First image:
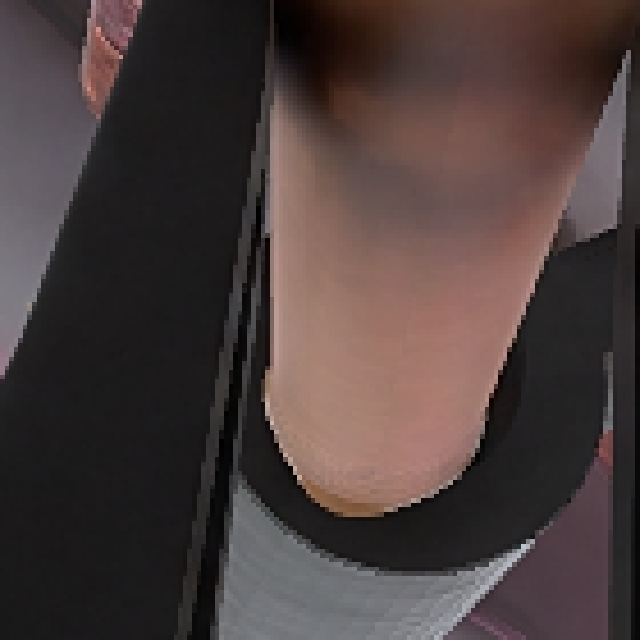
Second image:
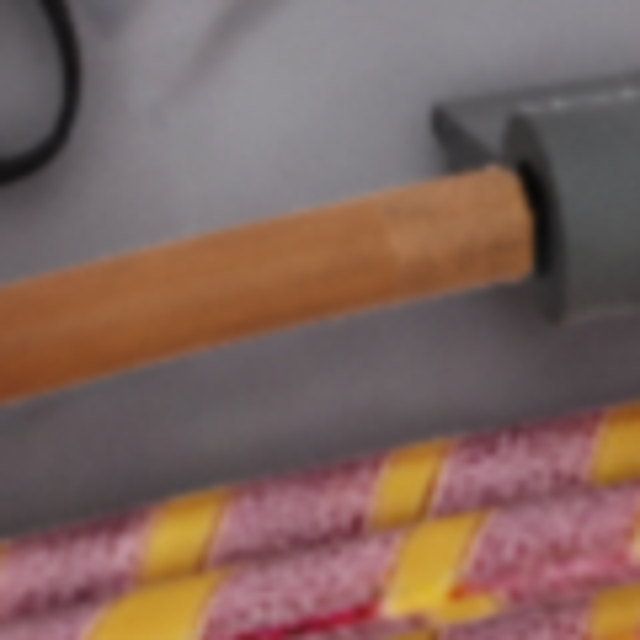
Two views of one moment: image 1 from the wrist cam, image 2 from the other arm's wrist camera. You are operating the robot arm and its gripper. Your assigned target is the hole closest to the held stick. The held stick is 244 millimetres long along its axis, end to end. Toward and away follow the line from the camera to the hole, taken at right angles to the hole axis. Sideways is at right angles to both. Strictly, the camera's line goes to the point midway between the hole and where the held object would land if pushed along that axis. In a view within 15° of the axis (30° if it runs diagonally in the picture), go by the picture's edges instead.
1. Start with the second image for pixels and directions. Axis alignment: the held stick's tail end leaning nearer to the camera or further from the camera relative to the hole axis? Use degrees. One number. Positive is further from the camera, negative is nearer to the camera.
-7
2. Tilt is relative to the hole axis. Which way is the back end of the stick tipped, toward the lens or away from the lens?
Toward the lens
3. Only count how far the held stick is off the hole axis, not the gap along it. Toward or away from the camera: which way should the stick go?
Away from the camera
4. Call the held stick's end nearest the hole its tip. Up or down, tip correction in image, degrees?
Down 2°
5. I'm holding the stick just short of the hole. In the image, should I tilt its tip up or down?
Down
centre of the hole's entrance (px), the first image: (410, 375)
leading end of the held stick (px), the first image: (375, 405)
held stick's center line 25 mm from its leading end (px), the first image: (386, 349)
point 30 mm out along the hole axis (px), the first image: (469, 278)
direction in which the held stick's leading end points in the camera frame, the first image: [-0.05, 0.24, 0.97]
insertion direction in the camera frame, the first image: [-0.16, 0.31, 0.94]
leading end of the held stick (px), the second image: (514, 220)
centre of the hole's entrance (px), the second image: (533, 218)
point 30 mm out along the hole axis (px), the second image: (342, 254)
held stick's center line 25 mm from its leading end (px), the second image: (359, 254)
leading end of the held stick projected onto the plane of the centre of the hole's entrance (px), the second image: (541, 216)
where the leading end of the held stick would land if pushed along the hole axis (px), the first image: (368, 417)
